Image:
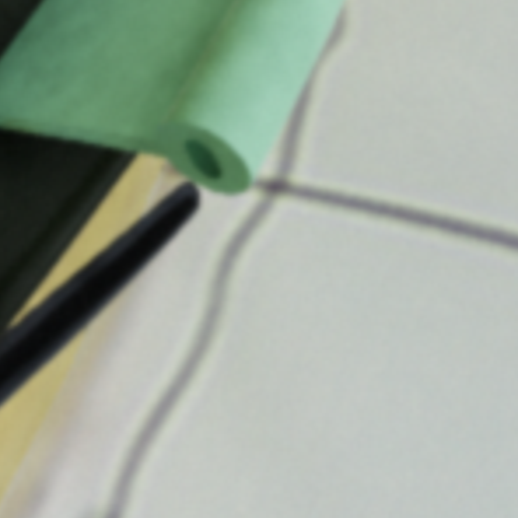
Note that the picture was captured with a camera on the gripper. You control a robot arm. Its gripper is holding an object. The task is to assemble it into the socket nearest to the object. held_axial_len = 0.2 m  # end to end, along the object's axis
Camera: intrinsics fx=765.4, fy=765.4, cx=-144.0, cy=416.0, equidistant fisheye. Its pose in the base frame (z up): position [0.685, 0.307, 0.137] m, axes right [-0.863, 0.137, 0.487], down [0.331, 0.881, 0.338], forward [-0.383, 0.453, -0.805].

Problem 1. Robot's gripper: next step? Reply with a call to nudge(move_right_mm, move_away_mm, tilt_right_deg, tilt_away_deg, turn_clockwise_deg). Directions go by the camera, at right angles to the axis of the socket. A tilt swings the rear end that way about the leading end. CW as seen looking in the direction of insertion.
nudge(-1.2, 4.8, 13, 13, 0)
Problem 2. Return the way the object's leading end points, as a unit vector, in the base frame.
[-0.92, -0.39, 0.03]
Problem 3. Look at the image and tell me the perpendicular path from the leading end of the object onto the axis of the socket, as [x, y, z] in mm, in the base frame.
[-1.9, 2.1, -4.1]
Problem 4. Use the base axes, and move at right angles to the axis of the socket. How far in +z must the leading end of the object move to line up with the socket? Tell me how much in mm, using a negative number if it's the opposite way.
-4
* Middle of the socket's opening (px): (203, 159)
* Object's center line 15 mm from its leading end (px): (115, 265)
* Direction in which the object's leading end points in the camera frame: [0.76, -0.64, 0.16]
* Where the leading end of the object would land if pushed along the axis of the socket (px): (221, 147)
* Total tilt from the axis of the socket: 18°
